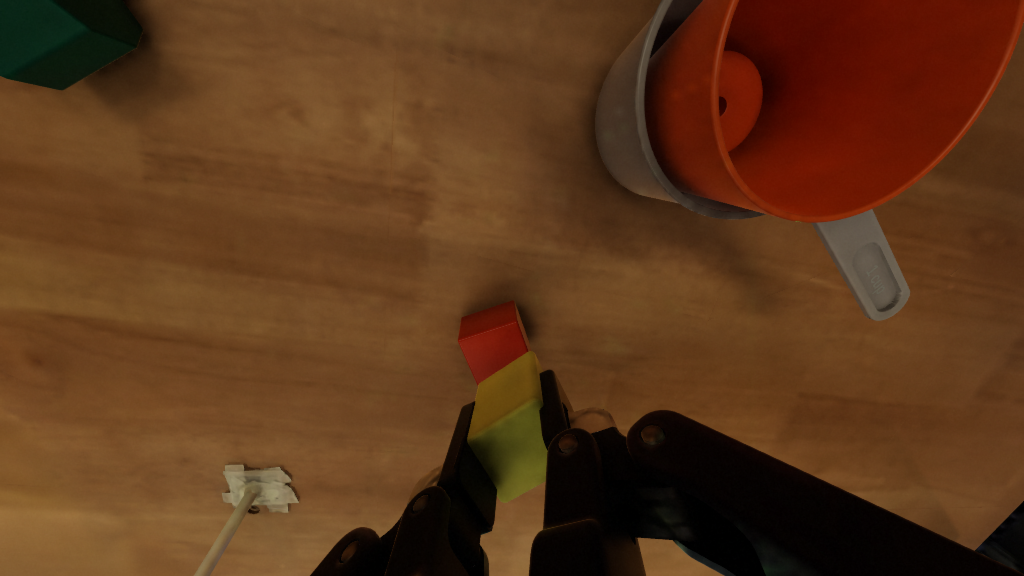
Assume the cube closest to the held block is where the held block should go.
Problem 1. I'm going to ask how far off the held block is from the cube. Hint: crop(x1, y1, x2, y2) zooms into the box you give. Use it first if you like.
crop(390, 250, 670, 530)
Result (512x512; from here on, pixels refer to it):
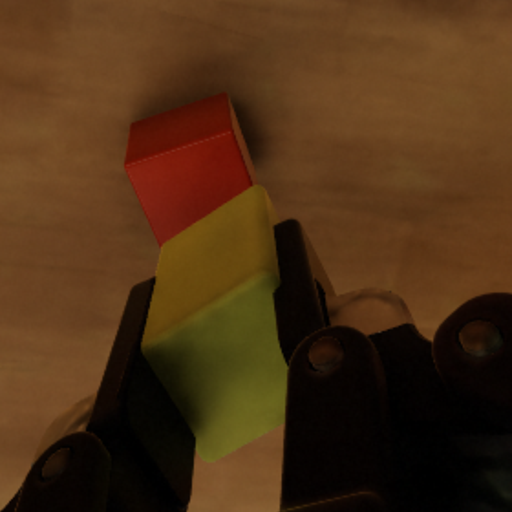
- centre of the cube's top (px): (196, 194)
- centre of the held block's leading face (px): (235, 261)
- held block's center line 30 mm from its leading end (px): (237, 356)
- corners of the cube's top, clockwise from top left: (121, 166), (232, 128), (266, 221), (162, 256)
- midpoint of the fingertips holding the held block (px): (233, 285)
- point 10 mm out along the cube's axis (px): (197, 214)
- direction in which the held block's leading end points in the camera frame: [0.01, -0.24, 0.97]
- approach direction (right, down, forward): [-0.08, -0.33, 0.94]
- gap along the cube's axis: 31 mm
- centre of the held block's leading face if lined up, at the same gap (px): (200, 265)
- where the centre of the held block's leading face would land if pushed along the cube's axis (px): (225, 191)
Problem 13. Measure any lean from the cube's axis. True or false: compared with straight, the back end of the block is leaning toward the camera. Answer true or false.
true
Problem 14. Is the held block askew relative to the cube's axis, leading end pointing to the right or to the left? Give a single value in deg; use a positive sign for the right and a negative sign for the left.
5
